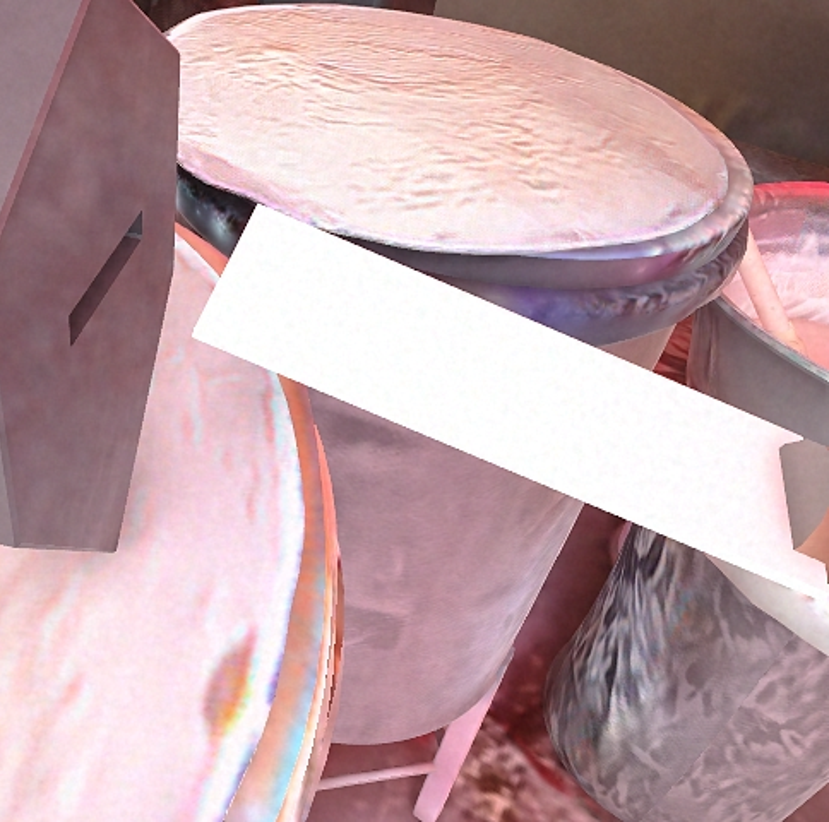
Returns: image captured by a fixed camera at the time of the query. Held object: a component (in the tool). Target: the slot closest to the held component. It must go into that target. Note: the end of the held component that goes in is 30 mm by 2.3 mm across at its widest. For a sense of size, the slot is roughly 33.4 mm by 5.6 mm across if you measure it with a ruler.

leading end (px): x=227, y=265
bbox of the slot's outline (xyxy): [68, 209, 142, 348]
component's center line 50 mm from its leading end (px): x=535, y=401
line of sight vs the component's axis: 86.1°
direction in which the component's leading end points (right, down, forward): [-0.92, -0.40, -0.06]
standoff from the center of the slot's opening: 20 mm
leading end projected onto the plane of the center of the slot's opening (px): x=97, y=239
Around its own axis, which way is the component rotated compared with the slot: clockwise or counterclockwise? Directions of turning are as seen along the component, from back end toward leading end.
counterclockwise
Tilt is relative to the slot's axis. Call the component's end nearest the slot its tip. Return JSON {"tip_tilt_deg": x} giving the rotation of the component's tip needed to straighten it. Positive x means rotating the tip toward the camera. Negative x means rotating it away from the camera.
{"tip_tilt_deg": -5.8}
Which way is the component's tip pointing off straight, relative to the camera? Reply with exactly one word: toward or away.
toward
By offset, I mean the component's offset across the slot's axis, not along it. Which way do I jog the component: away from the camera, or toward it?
away
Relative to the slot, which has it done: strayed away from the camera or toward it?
toward
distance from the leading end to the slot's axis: 10 mm
